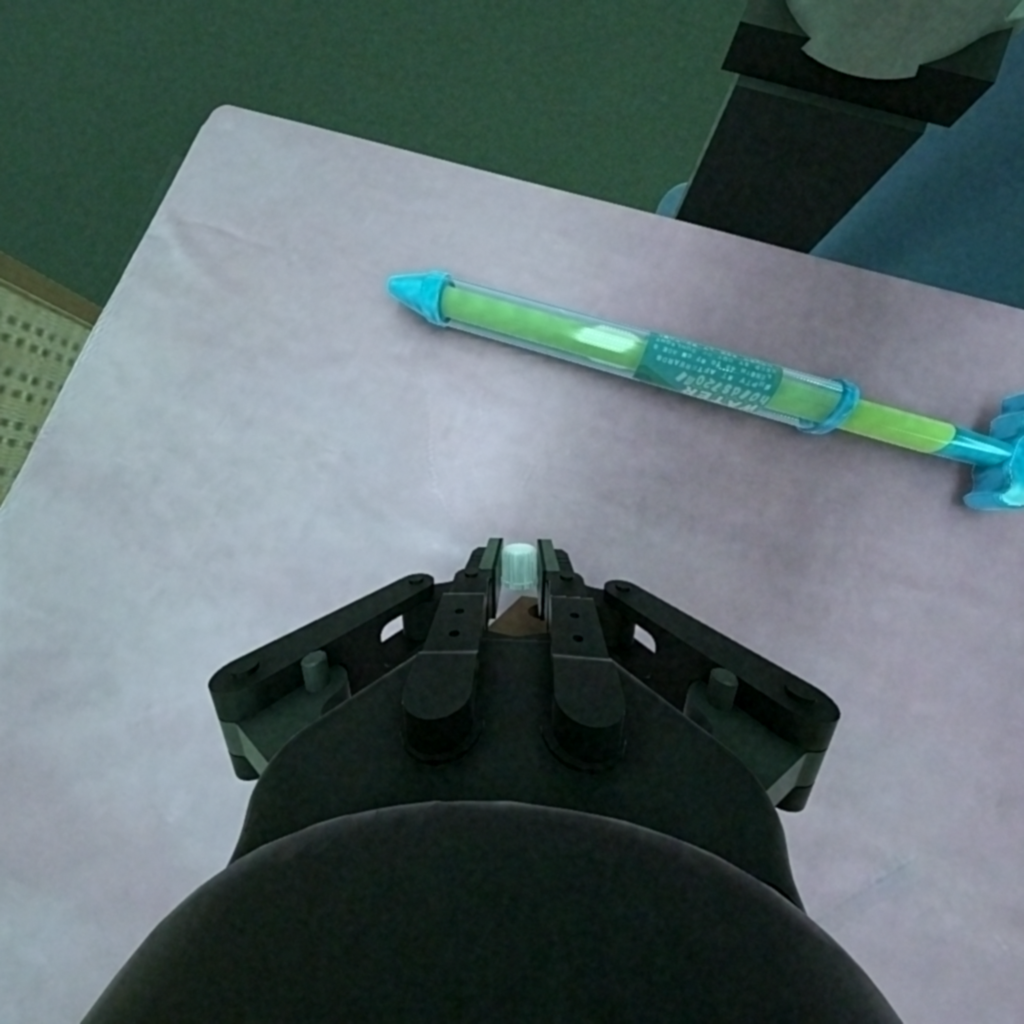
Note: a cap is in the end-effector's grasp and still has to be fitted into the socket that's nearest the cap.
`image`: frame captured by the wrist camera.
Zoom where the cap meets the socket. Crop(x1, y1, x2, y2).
crop(430, 500, 600, 670)
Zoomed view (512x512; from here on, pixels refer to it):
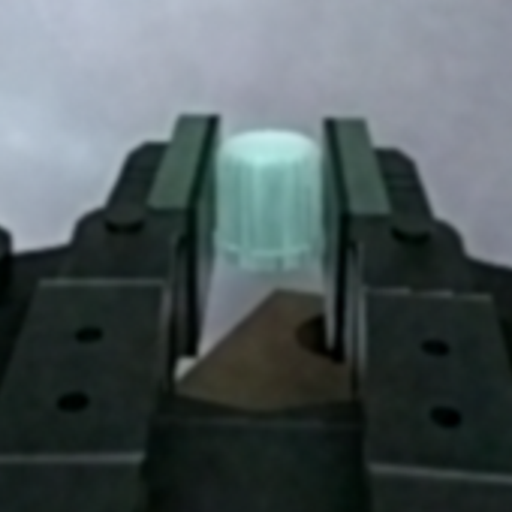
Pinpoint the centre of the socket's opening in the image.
(350, 333)
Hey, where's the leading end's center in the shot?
(269, 247)
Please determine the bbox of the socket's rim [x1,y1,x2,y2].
[293, 310, 408, 359]
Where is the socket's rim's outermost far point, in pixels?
(347, 310)
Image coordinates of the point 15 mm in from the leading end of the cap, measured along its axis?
(268, 155)
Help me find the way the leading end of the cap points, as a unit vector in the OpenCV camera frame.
[0.02, 0.98, 0.18]
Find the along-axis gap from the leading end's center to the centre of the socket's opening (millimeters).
15.8 mm
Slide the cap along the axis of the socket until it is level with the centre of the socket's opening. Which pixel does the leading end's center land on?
(274, 344)
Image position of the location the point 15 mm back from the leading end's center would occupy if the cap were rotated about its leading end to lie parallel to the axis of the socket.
(265, 154)
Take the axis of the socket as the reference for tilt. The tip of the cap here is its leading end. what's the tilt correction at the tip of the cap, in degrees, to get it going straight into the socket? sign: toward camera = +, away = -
+4°
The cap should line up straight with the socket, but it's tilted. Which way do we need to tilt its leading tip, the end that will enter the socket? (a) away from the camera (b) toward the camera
b
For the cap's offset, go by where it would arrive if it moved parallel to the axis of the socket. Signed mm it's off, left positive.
12.2 mm
